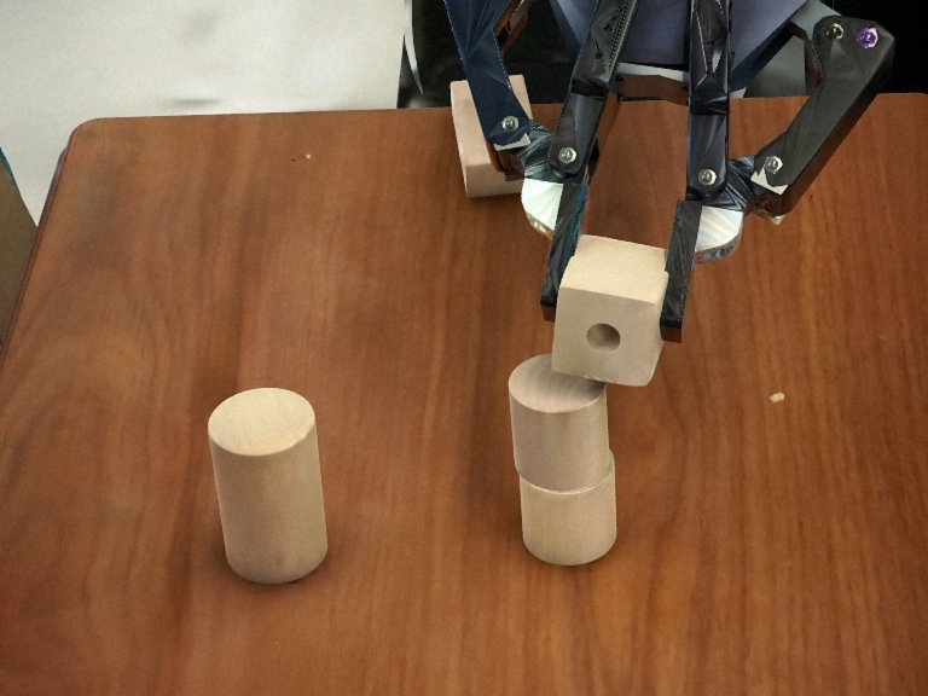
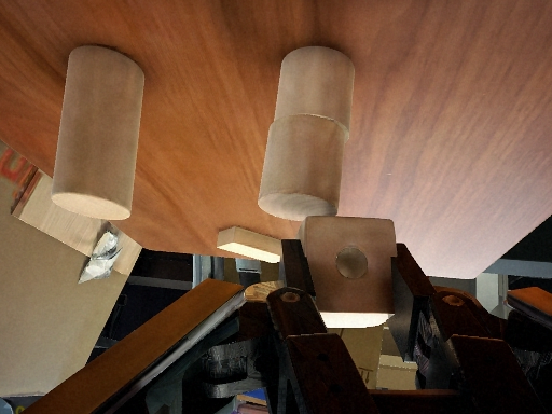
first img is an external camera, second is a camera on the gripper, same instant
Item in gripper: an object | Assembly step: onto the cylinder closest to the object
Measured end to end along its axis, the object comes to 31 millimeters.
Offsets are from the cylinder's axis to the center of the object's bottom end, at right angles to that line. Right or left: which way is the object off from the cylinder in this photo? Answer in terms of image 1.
It's off to the right.
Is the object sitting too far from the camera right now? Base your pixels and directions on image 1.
Yes
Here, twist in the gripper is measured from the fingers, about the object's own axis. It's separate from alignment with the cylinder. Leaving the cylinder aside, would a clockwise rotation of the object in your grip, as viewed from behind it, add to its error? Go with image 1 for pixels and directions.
Yes
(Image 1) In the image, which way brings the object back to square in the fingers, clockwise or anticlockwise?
anticlockwise
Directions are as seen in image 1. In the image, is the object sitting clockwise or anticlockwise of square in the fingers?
clockwise
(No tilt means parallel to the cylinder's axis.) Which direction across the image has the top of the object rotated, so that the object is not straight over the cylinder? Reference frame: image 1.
Right
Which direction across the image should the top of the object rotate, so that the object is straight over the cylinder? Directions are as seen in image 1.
Left
